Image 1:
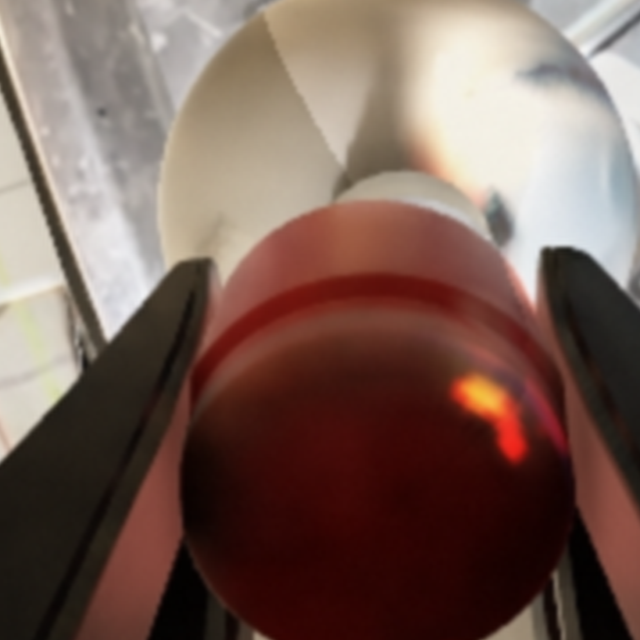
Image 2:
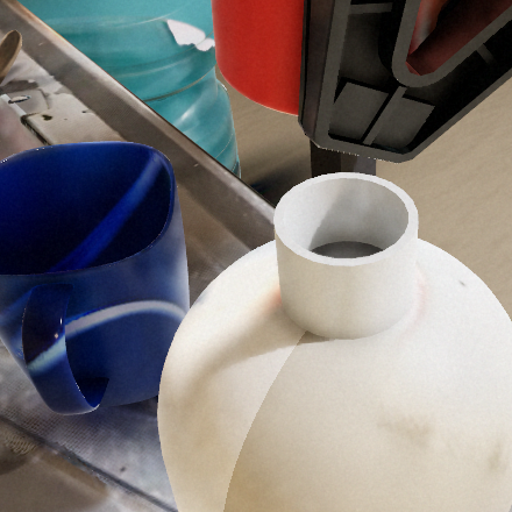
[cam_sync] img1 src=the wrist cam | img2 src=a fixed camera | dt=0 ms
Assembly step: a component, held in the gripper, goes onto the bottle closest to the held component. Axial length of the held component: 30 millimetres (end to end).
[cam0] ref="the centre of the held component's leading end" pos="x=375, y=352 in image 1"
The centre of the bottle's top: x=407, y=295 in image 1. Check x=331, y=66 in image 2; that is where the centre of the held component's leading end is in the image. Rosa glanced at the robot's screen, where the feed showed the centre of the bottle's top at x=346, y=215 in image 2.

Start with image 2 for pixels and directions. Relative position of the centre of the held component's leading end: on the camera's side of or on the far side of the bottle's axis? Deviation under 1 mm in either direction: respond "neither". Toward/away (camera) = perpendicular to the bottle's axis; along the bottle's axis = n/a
camera's side
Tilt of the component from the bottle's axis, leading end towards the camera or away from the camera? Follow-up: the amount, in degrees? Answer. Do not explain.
1 degree towards
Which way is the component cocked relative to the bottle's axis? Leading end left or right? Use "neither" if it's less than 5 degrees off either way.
neither
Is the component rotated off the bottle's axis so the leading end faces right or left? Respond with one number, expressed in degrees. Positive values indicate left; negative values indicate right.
2
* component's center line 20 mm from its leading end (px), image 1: x=376, y=454
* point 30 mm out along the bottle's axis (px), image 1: x=415, y=392
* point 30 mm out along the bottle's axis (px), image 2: x=343, y=38
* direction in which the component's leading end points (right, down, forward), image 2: [-0.07, 0.77, 0.63]
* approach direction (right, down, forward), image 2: [-0.03, 0.75, 0.66]
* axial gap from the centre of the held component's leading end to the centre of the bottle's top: 28.4 mm
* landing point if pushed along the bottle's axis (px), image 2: x=335, y=234
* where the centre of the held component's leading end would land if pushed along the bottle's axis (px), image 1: x=375, y=268
